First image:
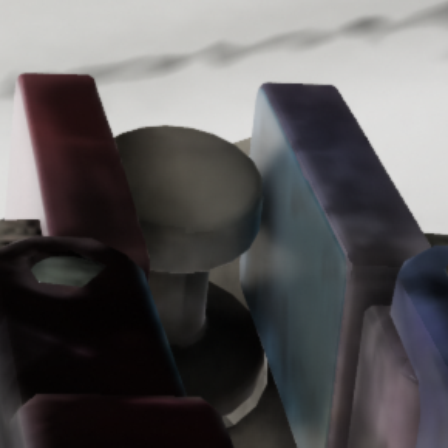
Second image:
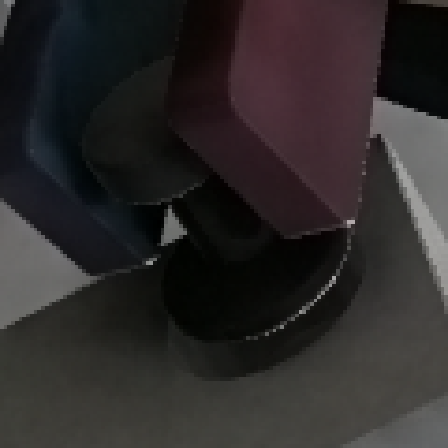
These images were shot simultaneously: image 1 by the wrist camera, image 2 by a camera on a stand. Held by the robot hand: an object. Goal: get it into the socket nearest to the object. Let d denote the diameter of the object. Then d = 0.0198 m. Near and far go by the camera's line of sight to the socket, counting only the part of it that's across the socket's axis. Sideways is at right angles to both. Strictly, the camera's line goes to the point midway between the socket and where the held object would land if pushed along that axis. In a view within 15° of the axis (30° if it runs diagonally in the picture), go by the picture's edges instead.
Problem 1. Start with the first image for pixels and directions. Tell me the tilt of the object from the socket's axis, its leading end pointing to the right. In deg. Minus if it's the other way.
0
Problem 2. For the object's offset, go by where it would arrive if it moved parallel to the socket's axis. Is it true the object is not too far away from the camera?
Yes
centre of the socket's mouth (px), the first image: [155, 358]
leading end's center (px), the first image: [157, 357]
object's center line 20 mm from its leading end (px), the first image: [173, 191]
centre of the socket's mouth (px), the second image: [265, 296]
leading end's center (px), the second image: [262, 271]
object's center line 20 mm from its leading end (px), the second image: [164, 122]
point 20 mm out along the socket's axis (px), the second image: [167, 146]
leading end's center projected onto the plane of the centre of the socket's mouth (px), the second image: [270, 283]
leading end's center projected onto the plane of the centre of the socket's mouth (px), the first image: [156, 370]
